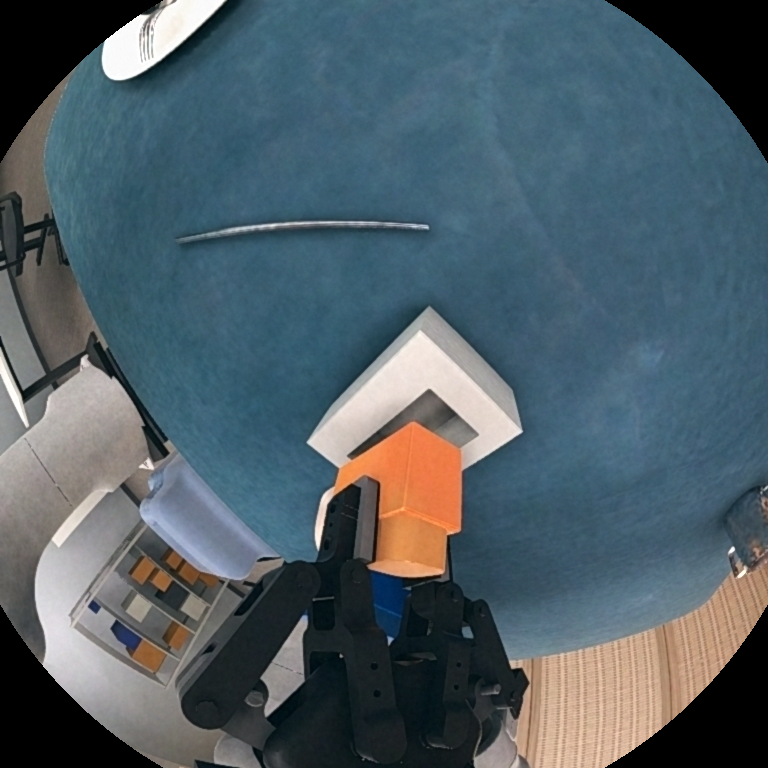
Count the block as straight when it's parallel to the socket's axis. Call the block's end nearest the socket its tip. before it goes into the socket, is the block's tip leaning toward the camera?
yes

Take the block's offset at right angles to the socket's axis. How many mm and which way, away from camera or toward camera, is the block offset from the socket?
2.9 mm away from the camera.

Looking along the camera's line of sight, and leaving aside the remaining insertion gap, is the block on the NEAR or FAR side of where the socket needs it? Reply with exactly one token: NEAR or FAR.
FAR

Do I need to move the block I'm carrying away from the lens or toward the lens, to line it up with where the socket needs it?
I need to move it toward the lens.

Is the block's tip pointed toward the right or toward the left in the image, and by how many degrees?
Toward the left, 7°

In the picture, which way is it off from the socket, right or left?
left

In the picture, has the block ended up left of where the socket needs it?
Yes
